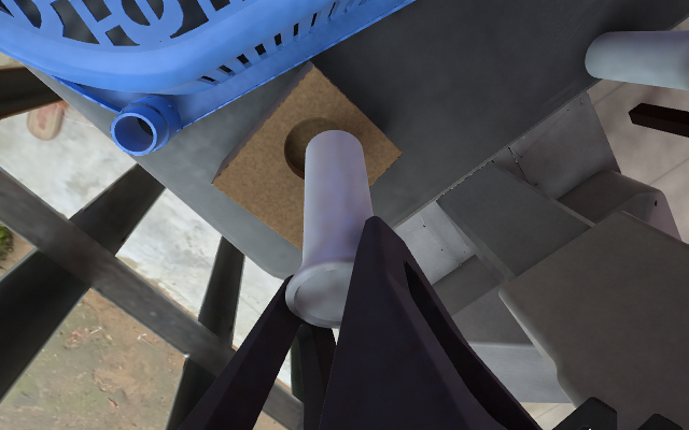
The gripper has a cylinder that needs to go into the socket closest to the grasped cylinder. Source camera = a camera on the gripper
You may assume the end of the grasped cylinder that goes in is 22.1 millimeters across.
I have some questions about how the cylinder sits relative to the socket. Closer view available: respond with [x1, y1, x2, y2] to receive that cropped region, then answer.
[160, 40, 480, 360]
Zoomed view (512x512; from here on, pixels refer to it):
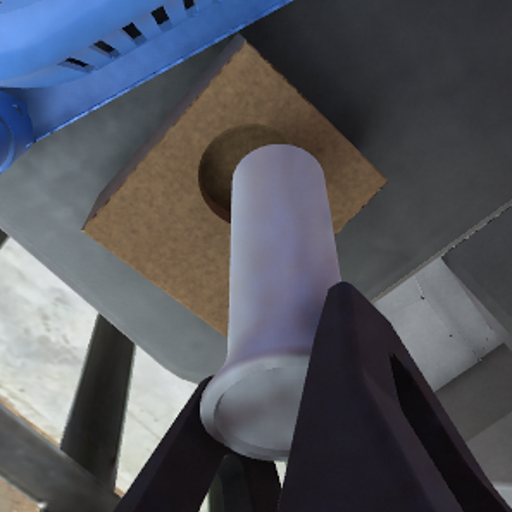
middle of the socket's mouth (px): (251, 177)
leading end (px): (278, 182)
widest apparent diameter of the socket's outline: 106 px
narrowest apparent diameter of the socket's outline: 103 px
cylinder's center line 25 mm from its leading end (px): (283, 251)
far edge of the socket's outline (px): (269, 224)
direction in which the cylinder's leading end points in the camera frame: [-0.06, -0.70, 0.71]
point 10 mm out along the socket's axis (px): (254, 187)
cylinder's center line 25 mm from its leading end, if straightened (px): (292, 214)
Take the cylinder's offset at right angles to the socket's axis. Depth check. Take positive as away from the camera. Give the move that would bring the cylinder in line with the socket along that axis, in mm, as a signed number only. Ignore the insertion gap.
+1.3
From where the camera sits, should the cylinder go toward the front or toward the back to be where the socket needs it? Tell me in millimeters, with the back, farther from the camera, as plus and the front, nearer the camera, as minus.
+1.3 mm
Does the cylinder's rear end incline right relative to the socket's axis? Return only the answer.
no
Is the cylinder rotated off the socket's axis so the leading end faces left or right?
right
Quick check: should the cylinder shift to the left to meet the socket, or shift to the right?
It should shift to the left.
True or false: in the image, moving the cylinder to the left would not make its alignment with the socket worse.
True
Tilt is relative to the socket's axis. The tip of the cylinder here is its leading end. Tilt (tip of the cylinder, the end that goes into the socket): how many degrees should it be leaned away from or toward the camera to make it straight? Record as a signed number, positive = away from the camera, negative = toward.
18°
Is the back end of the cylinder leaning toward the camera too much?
No
